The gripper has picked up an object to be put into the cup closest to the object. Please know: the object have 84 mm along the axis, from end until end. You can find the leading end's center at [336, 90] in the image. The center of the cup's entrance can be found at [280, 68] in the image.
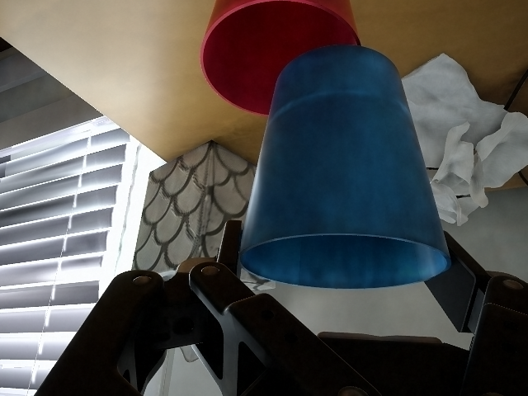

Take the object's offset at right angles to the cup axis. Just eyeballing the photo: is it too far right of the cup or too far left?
It's too far right.
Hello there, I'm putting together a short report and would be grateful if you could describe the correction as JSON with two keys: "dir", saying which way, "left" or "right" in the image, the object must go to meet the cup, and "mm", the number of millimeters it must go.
{"dir": "left", "mm": 26.0}
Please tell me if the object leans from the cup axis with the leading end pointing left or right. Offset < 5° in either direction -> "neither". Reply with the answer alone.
neither
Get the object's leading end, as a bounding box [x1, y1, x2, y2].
[275, 43, 400, 126]
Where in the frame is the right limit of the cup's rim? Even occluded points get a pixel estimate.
[359, 65]
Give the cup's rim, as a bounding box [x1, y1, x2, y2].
[203, 0, 359, 115]
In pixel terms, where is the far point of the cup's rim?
[284, 115]
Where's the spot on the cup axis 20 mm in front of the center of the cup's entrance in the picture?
[279, 101]
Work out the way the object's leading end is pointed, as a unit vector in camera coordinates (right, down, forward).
[0.06, -0.91, 0.41]
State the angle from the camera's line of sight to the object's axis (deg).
50°
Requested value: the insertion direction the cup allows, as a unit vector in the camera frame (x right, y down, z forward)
[0.04, -0.90, 0.42]
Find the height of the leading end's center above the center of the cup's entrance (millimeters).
12.9 mm
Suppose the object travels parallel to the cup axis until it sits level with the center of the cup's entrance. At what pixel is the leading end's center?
[335, 69]
